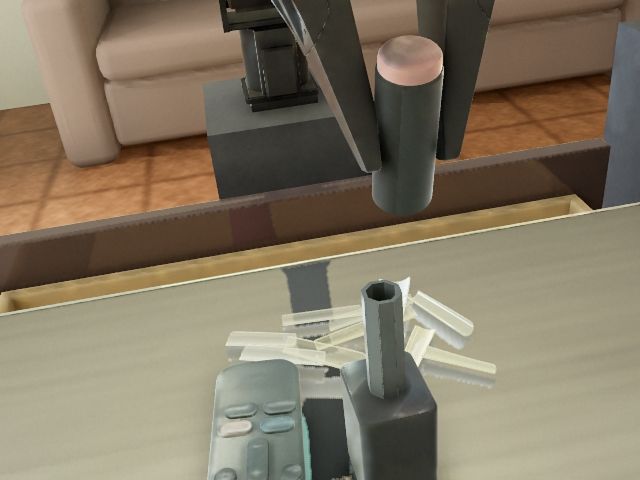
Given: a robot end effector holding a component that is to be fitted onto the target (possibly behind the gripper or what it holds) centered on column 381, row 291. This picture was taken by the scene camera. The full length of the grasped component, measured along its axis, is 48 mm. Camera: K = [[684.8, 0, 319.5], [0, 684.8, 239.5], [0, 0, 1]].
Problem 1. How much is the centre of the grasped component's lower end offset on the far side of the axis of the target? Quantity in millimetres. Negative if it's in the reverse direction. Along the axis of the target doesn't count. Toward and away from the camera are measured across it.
+1.5
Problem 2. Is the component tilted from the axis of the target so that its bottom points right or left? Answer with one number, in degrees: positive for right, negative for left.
-3
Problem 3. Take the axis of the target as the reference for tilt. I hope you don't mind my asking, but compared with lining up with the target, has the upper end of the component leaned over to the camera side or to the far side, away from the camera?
Camera side
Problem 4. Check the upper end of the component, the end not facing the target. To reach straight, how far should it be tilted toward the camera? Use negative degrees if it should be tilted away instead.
-18°
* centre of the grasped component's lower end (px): x=401, y=193
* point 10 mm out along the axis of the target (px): x=379, y=264
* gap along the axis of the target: 33.2 mm
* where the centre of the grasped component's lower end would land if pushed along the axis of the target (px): x=405, y=287
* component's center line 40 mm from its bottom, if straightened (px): x=397, y=54
